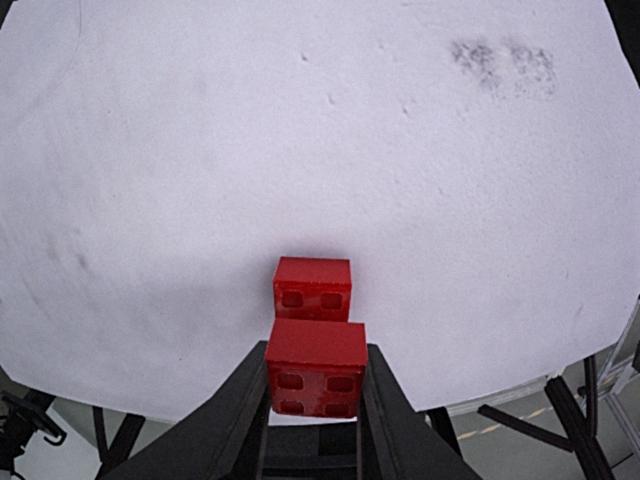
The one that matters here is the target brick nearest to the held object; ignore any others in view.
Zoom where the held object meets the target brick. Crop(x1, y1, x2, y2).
crop(210, 250, 390, 430)
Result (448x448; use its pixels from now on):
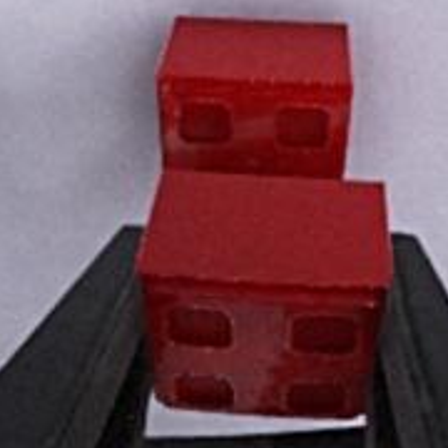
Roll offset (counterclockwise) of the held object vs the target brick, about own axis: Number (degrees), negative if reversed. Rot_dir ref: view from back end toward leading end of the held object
0
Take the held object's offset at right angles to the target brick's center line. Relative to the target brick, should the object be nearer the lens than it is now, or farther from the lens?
Nearer
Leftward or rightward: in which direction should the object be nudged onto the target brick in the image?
Leftward
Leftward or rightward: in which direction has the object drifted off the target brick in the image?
Rightward
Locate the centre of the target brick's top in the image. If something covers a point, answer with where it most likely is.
x=252, y=163
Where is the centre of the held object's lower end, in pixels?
x=270, y=251
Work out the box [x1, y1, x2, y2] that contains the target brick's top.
[161, 87, 346, 228]
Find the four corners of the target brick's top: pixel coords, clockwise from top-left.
x=161, y=87, x=346, y=96, x=332, y=228, x=170, y=219
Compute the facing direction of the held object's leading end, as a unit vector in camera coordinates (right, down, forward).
[0.06, -0.45, 0.89]
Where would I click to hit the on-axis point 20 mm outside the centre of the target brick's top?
x=242, y=252
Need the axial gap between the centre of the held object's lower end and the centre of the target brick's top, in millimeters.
16.5 mm
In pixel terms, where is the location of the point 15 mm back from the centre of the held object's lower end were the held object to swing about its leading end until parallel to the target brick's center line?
x=265, y=330
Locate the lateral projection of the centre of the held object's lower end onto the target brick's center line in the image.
x=244, y=235
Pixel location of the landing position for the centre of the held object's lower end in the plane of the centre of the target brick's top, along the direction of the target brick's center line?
x=275, y=179
